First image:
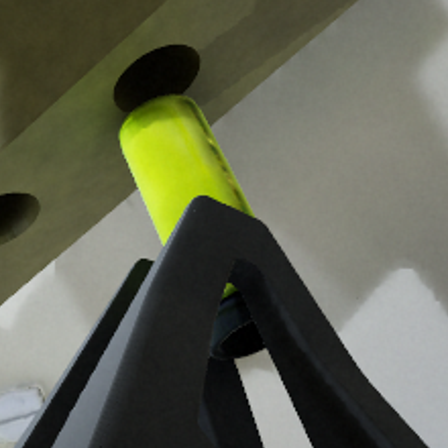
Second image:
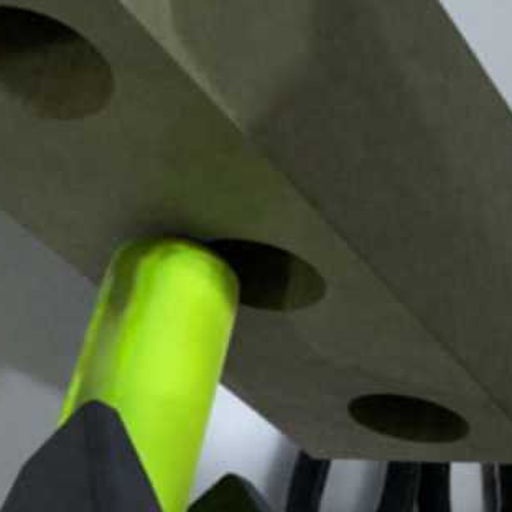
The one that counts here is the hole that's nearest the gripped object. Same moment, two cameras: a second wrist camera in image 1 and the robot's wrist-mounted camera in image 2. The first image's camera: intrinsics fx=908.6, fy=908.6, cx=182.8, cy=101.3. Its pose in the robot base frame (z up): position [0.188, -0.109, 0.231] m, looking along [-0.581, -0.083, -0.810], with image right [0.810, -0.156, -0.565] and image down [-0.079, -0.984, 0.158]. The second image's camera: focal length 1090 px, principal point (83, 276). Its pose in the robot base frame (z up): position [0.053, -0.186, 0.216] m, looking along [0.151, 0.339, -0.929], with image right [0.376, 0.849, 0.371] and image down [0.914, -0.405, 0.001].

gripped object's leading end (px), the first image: (157, 120)
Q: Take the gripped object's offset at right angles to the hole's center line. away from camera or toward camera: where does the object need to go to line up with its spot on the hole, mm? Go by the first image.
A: toward camera, 9.0 mm
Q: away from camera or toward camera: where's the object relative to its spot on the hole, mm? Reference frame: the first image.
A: away from camera, 9.0 mm
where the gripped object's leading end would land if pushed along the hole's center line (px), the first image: (152, 112)
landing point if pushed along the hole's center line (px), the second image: (181, 256)
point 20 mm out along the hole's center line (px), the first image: (206, 157)
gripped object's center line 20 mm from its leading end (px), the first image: (195, 201)
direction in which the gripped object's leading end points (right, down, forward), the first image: [-0.37, -0.74, 0.56]
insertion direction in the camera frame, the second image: [0.28, -0.86, 0.42]
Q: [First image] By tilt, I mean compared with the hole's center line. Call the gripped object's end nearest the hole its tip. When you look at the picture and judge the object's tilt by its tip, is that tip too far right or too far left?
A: The tip is too far right.
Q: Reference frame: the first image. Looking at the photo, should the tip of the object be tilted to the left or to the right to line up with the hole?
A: To the left.
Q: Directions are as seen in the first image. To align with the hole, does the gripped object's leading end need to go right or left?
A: right
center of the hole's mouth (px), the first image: (157, 79)
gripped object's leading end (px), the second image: (177, 270)
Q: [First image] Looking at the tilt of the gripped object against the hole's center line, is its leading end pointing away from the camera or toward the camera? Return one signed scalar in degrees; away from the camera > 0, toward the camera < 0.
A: 2
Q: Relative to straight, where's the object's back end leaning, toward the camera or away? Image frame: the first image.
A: It's leaning toward the camera.
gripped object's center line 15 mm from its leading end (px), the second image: (148, 369)
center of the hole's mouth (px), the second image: (254, 276)
